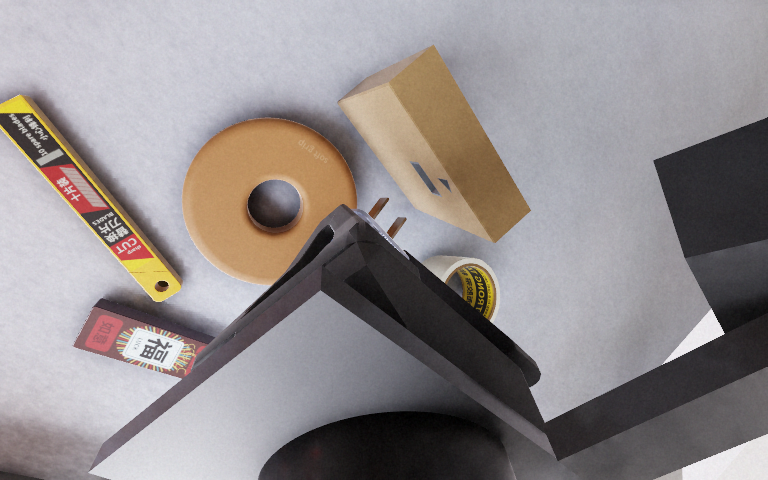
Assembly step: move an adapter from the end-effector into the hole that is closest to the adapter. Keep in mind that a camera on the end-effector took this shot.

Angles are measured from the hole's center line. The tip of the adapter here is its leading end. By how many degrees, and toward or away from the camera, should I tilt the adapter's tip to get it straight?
15 degrees, toward the camera.

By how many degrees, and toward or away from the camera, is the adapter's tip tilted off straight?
15 degrees, away from the camera.

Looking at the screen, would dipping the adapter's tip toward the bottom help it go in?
Yes
